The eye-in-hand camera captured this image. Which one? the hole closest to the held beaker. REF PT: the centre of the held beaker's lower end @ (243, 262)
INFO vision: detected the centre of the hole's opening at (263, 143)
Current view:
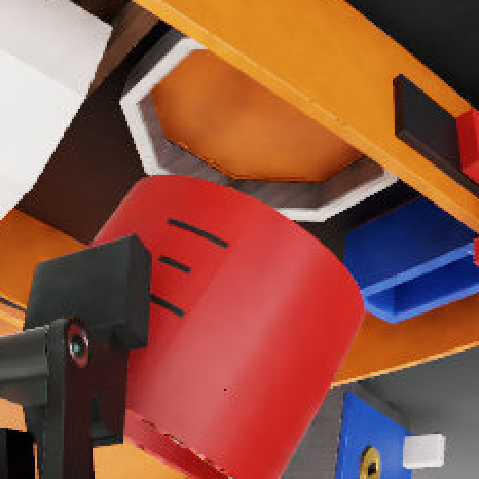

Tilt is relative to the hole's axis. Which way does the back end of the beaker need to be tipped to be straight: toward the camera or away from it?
The back end needs to be tipped toward the camera.
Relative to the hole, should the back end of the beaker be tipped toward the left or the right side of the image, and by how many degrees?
Toward the right side, 20 degrees
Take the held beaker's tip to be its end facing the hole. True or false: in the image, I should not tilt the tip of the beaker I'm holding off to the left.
False
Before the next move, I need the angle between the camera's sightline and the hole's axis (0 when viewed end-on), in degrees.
51 degrees
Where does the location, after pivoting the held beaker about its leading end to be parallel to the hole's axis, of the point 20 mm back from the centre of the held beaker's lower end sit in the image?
(227, 350)
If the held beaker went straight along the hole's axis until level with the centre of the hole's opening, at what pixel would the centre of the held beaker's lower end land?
(262, 143)
